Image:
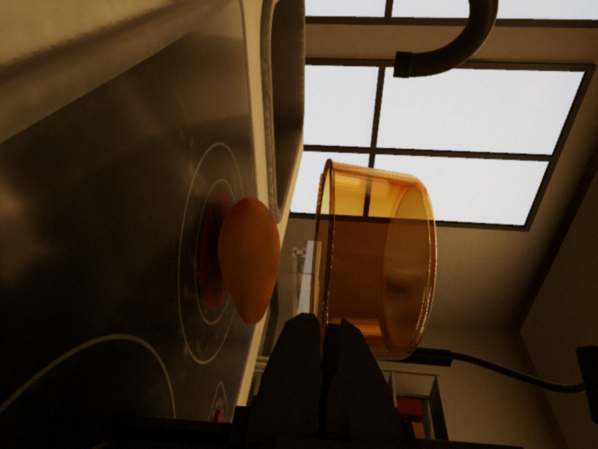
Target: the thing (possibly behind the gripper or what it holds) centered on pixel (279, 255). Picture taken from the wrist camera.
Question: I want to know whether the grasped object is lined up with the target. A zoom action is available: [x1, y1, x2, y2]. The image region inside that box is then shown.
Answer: [140, 90, 450, 400]
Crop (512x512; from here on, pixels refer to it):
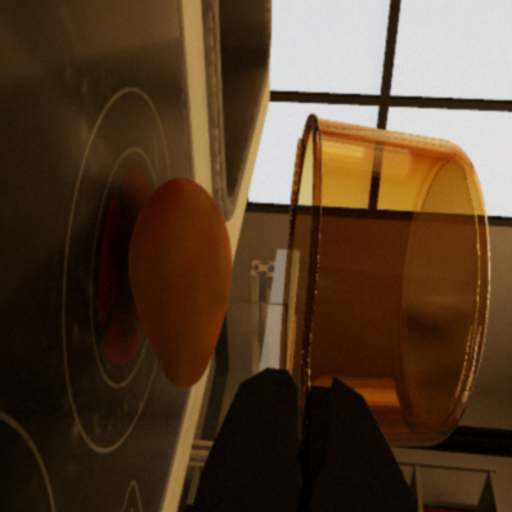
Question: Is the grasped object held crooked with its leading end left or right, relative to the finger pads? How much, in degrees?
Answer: 90° left
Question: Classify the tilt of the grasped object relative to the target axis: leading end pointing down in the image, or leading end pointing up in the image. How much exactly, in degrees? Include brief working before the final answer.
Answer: Leading end at (293, 278)
30 mm back along its center line: (408, 288)
If it were straight, that would be at (410, 286)
The difference has a component of 2.2 px down in the image
At about 3.89 px/mm, that's 2.2 / 3.89 = 0.6 mm
Its rear end leans asin(0.6 / 30) = 1° that way, so its leading end points up in the image
Final answer: 1° up
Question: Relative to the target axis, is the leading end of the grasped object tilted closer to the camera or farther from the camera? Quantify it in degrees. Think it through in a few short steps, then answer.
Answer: If it were straight, the grasped object would be seen about 88° from end-on
It's seen about 94° from end-on
Its rear end leans 94 - 88 = 6° farther from the camera, so its leading end points closer to the camera
Final answer: 6° closer
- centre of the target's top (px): (230, 273)
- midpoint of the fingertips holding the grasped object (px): (296, 408)
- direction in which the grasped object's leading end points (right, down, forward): [-1.00, -0.09, -0.01]
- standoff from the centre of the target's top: 15.9 mm
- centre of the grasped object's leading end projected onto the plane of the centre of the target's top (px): (233, 274)
